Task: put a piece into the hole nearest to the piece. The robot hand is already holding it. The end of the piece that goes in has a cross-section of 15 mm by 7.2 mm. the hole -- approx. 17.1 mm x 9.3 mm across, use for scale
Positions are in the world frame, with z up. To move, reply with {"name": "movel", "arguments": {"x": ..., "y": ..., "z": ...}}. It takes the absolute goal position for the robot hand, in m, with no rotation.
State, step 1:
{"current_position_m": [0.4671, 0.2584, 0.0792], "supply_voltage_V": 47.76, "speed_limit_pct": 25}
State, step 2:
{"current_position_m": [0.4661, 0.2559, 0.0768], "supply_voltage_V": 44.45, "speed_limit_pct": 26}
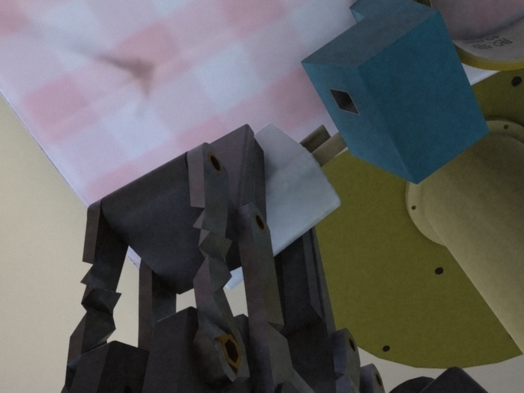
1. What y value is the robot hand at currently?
0.2559
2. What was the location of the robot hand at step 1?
[0.4671, 0.2584, 0.0792]
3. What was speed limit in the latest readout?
26%
